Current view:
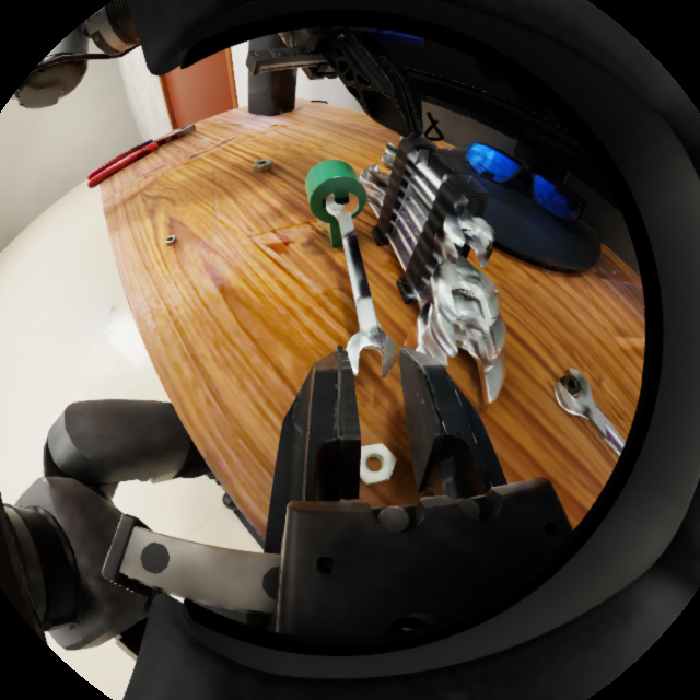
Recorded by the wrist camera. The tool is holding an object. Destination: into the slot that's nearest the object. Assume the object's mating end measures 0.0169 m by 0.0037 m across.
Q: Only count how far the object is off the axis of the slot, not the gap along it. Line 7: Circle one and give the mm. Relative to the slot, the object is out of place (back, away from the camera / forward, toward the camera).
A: Forward, toward the camera, 4.8 mm
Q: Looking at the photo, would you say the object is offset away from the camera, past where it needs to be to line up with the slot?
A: No
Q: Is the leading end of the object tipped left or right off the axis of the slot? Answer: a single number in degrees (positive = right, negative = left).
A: 6.1
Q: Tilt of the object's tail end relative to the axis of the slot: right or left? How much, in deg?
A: 6.1° left
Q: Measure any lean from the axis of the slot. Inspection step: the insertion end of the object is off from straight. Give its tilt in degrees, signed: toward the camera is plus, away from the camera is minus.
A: 7.2°
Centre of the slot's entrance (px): (338, 201)
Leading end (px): (340, 194)
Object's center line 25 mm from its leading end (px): (347, 226)
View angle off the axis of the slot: 33.5°
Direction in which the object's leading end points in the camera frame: [-0.15, -0.93, 0.34]
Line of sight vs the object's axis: 39.9°
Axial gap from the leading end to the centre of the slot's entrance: 1.5 mm
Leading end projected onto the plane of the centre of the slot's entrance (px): (340, 193)
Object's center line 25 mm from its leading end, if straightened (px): (350, 220)
